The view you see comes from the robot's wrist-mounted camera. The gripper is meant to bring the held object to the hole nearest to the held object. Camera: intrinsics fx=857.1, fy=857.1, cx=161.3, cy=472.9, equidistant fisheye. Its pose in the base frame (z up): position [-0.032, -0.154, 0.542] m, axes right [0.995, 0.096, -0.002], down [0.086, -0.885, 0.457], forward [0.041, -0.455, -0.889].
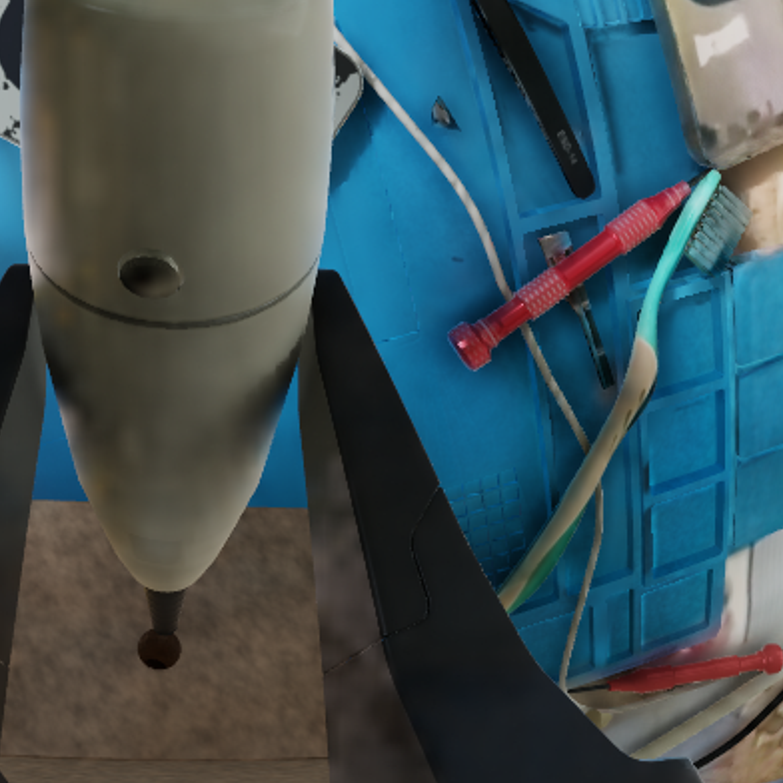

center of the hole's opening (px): (159, 648)
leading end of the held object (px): (164, 624)
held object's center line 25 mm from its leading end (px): (165, 584)
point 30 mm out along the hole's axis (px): (169, 611)
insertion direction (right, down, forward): [-0.08, 0.47, 0.88]
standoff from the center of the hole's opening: 9 mm
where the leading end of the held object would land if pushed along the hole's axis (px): (162, 635)
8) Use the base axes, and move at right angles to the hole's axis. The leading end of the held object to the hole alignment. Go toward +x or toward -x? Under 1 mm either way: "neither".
neither
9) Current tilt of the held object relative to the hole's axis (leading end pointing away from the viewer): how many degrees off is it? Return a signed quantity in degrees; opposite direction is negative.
-1
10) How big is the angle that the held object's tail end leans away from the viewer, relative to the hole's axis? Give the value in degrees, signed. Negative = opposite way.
1
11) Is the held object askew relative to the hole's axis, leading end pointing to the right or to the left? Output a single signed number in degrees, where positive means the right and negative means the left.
5
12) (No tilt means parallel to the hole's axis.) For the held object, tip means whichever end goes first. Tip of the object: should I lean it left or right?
Left.
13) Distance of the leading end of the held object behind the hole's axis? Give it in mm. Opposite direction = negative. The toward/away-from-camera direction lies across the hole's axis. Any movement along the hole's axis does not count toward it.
4
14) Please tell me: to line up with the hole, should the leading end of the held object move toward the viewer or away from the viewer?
toward
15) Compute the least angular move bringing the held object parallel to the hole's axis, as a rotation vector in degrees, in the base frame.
[2, 2, -4]
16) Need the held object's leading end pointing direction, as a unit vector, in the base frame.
[0.07, -0.85, -0.53]
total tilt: 5 deg
